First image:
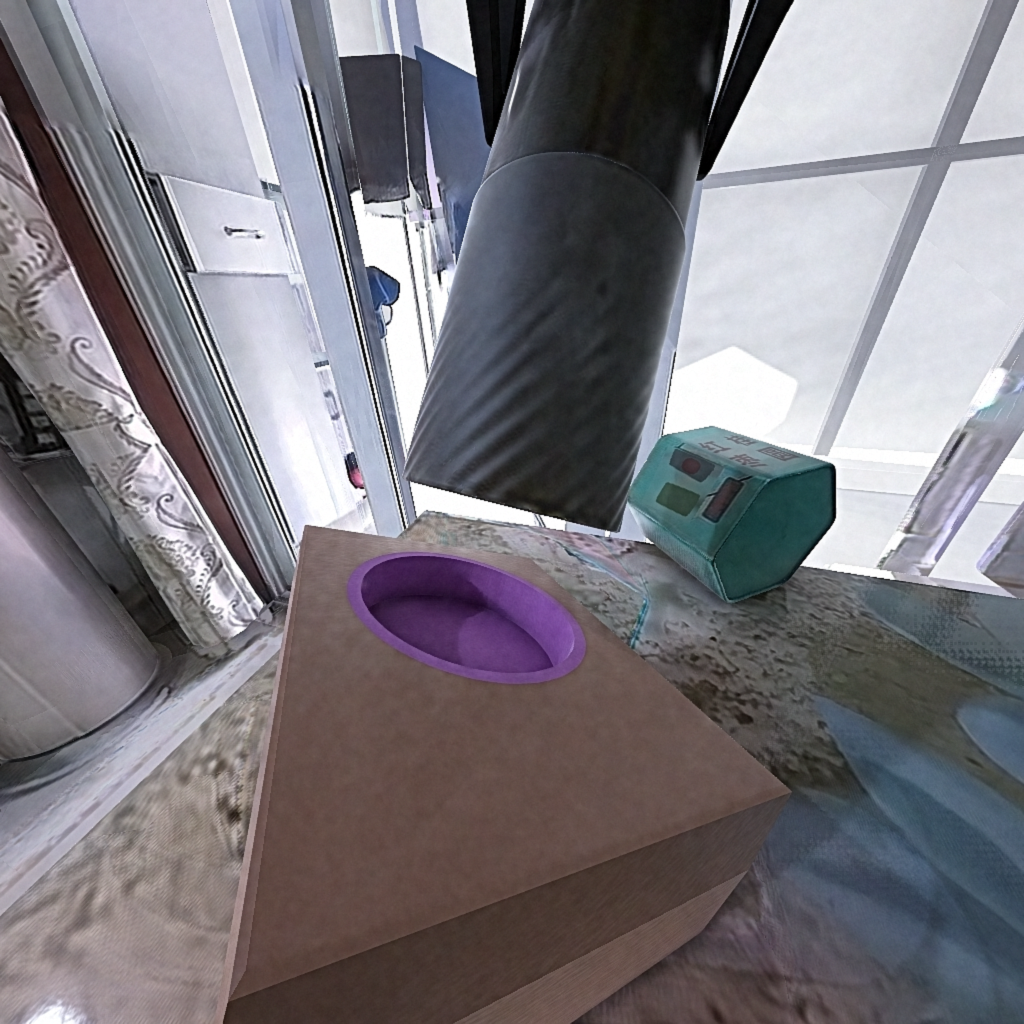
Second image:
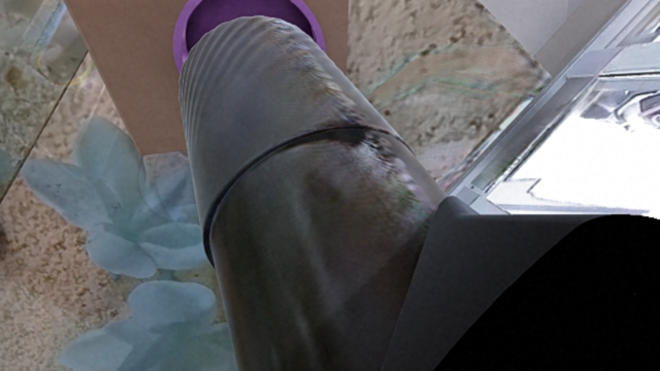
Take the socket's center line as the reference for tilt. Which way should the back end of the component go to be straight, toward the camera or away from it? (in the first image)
Toward the camera, by 10°.
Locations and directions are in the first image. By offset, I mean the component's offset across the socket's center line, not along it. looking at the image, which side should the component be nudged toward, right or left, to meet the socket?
left
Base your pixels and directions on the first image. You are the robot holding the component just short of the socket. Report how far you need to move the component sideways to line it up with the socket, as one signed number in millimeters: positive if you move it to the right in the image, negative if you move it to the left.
-2 mm
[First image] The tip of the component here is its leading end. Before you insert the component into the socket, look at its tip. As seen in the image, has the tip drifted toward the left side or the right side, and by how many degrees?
The right side, 4 degrees
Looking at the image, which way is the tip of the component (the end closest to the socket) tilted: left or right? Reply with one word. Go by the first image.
right
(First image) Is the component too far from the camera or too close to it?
Too far from the camera, by 3 mm.
